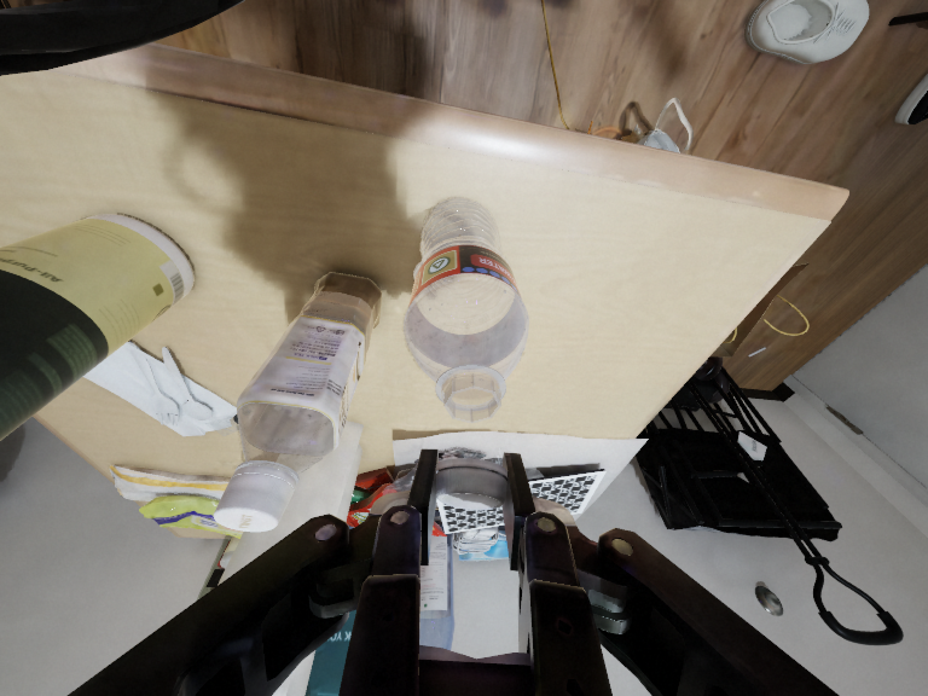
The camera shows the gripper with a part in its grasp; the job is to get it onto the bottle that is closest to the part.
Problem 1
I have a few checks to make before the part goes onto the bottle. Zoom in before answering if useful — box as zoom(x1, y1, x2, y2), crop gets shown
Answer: zoom(410, 370, 580, 540)
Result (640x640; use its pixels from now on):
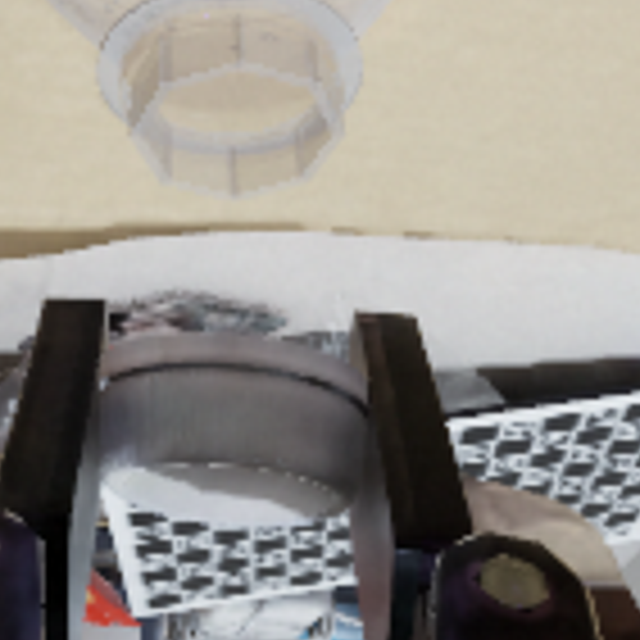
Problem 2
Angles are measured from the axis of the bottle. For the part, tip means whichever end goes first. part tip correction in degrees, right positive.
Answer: -4.7
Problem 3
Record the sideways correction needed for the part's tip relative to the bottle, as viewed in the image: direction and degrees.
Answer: Left, 4.7°
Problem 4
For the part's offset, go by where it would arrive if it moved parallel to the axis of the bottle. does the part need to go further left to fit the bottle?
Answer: no
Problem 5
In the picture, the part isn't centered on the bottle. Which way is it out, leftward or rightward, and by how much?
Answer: Leftward, 3 mm
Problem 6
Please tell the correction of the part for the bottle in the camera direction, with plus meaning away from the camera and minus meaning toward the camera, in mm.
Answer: -15 mm
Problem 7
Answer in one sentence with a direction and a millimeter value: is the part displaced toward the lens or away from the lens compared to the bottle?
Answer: It is displaced 15 mm away from the lens.
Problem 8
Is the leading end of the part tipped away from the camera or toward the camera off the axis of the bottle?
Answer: Toward
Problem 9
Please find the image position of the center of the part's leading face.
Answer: (229, 377)
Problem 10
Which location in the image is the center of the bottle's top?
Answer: (237, 136)
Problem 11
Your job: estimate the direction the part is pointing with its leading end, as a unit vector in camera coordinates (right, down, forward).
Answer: [0.04, -0.74, 0.67]
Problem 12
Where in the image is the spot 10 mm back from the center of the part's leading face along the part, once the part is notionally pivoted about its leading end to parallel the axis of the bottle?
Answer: (234, 472)
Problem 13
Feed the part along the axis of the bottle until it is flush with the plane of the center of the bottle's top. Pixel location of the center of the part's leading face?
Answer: (220, 215)
